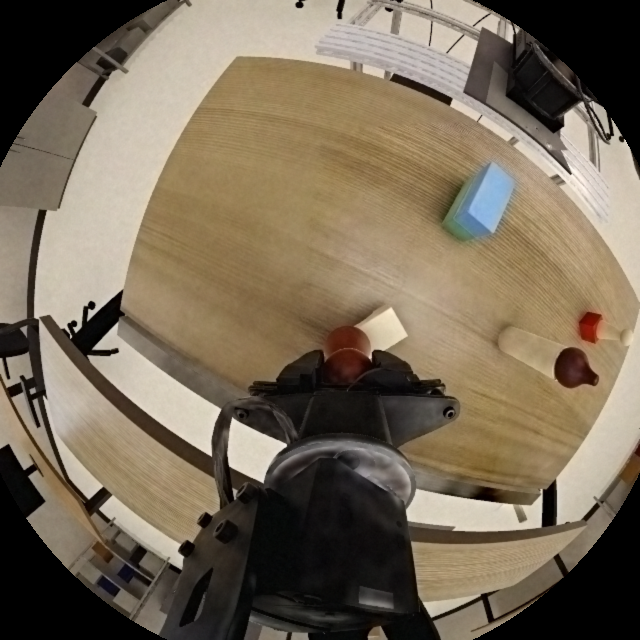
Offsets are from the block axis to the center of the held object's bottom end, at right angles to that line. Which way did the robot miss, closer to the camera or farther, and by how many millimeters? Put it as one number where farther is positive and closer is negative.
+3 mm

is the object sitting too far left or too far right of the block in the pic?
too far left

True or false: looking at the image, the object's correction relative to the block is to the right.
True
